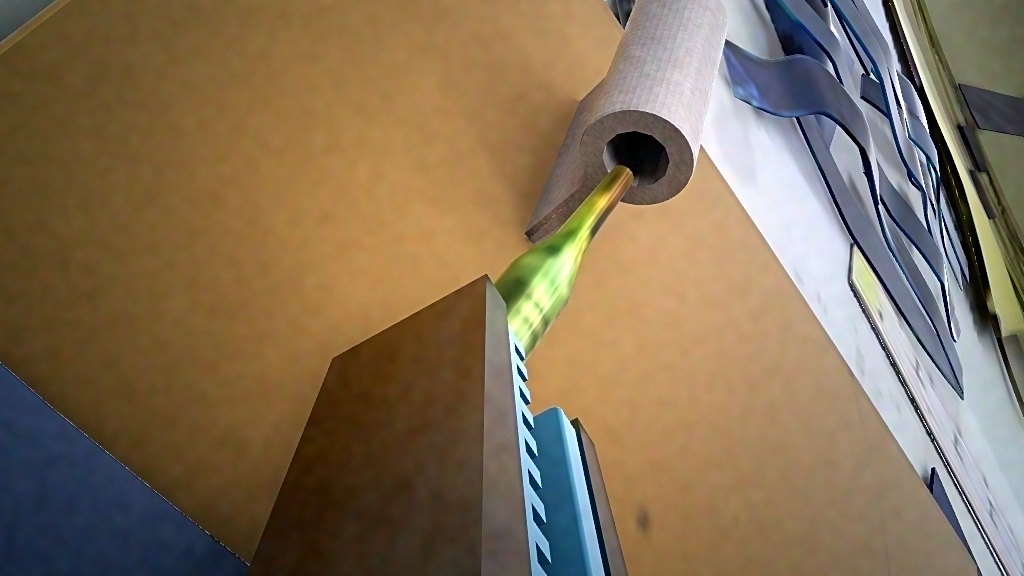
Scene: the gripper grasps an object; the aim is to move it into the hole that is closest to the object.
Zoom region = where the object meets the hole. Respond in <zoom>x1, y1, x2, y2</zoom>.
<zoom>460, 40, 740, 320</zoom>
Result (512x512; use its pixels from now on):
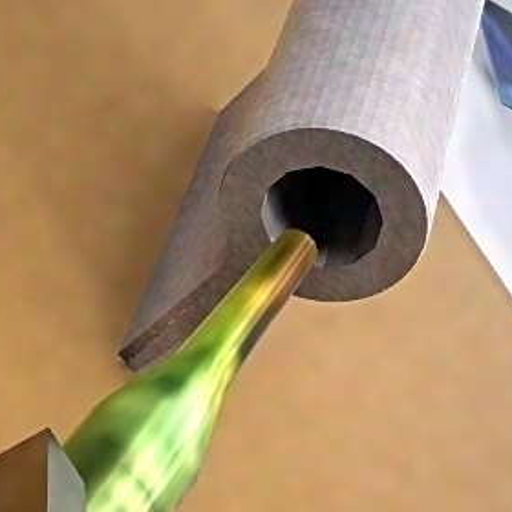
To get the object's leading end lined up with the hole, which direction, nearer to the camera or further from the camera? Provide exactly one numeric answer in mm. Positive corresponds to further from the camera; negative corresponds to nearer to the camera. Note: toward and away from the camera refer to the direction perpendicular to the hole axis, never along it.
-1.3
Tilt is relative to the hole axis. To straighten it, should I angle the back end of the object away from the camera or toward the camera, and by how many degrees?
Away from the camera, 2 degrees
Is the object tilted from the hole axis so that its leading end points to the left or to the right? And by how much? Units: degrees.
12° right
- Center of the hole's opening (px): [321, 218]
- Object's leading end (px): [297, 248]
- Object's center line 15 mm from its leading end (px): [211, 358]
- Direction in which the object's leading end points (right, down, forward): [0.46, -0.57, 0.68]
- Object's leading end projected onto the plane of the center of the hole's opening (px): [303, 227]
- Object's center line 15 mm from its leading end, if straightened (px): [253, 380]
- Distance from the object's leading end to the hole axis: 1.6 mm
